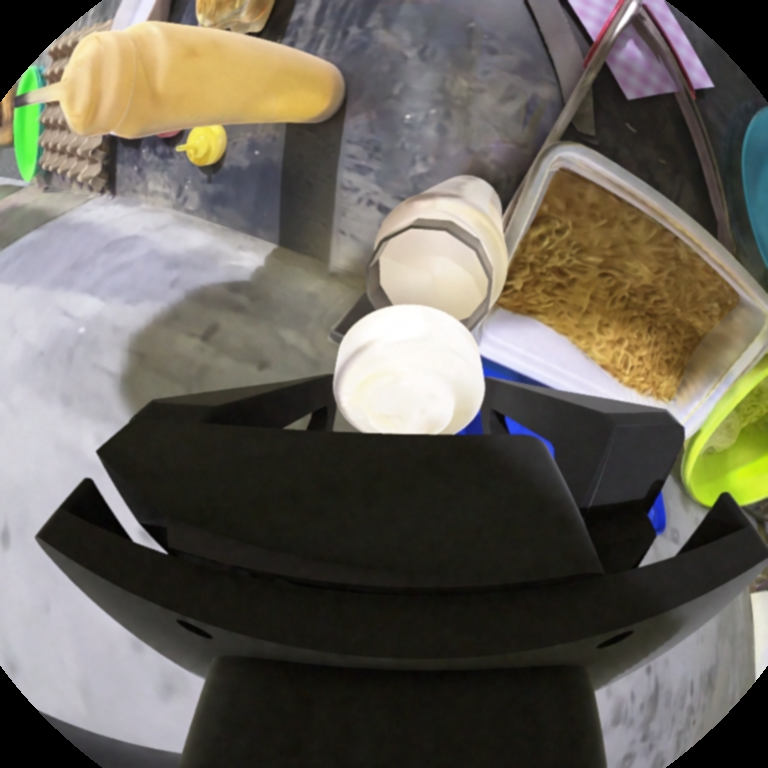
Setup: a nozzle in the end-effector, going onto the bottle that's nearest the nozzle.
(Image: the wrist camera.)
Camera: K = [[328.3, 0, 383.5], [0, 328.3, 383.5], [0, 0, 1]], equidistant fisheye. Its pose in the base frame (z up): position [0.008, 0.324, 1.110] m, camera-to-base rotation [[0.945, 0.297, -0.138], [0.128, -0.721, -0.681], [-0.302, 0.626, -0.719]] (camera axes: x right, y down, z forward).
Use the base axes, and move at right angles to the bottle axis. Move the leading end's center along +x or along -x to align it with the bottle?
-x
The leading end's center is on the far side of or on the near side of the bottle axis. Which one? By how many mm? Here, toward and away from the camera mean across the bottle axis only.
far side, 23.1 mm
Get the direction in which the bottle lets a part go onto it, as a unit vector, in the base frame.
[0.00, 0.00, -1.00]
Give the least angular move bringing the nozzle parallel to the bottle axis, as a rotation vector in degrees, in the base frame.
[-4, -15, 0]
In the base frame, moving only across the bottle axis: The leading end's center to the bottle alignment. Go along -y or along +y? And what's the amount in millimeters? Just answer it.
+y, 23.8 mm
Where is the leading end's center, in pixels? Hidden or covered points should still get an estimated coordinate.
(409, 366)
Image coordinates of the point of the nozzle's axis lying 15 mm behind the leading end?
(409, 397)
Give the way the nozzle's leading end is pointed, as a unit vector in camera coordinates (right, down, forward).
[0.05, -0.73, 0.68]
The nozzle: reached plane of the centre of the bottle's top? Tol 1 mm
no
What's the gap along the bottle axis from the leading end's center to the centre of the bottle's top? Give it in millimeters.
19.2 mm
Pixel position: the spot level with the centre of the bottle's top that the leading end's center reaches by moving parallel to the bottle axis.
(420, 340)
